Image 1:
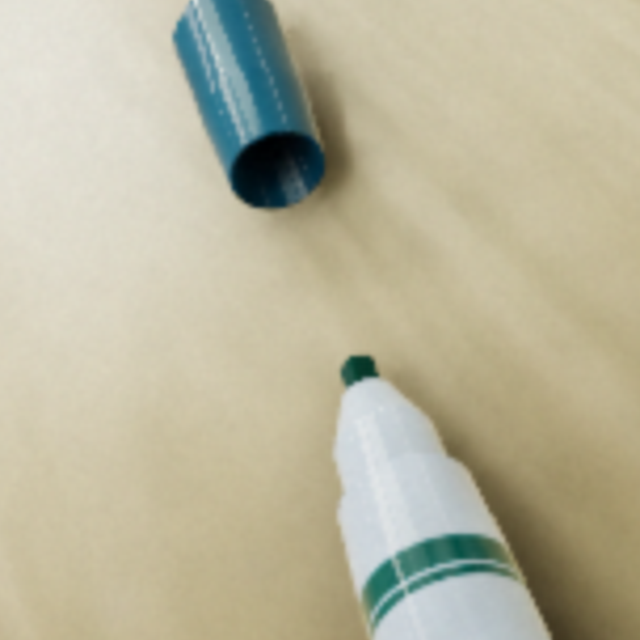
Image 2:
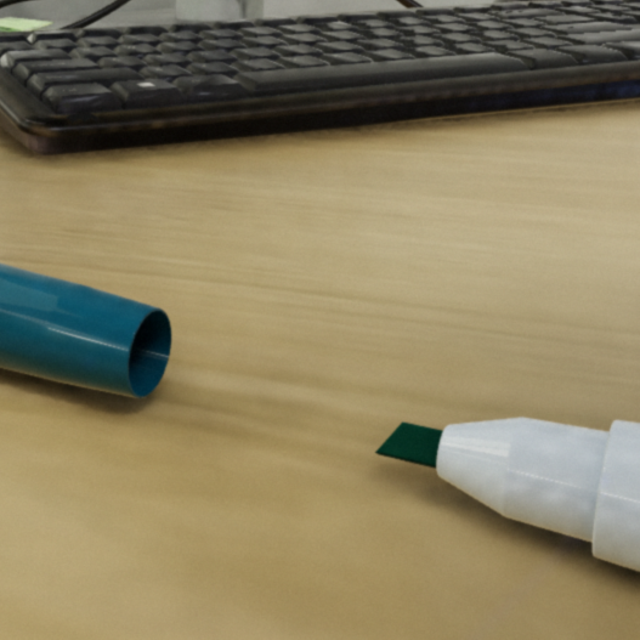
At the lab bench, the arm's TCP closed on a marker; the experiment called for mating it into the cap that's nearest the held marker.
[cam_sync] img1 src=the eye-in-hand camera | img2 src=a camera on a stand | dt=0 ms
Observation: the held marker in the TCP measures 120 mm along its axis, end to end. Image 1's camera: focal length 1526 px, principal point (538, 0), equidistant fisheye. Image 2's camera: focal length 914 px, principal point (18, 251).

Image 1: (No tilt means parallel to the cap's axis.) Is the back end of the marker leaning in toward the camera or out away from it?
toward

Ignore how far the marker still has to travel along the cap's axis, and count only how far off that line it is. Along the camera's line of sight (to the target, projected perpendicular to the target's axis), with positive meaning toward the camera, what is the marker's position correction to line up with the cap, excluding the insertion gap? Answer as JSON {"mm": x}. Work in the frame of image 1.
{"mm": 4.1}

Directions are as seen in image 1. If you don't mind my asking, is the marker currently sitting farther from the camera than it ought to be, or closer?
farther

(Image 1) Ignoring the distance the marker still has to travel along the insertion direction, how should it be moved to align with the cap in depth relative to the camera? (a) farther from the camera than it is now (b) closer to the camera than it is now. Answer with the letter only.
b
